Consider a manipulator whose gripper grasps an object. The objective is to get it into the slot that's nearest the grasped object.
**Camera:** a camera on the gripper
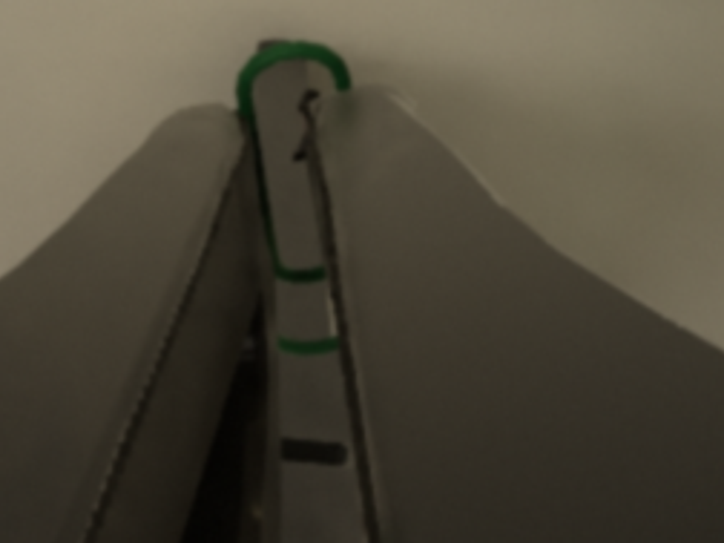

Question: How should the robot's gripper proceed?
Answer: Swing the object's back end 12 degrees right and 11 degrees farther from the camera, pivoting on its leading end. Turn it 8 degrees clockwise, as seen from its back end. Shift the object 0.9 mm left and 1.6 mm farther from the camera. Then guide it straight in.

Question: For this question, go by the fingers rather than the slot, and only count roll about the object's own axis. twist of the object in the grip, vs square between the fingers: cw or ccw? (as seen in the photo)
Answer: ccw

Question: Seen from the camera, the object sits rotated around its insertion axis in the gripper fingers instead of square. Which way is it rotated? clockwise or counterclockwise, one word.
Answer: counterclockwise
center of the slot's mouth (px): [287, 449]
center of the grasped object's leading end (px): [321, 351]
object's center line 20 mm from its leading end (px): [295, 170]
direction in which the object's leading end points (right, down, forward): [0.11, 0.71, 0.69]
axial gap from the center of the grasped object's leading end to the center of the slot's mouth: 12.7 mm
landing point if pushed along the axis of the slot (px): [295, 468]
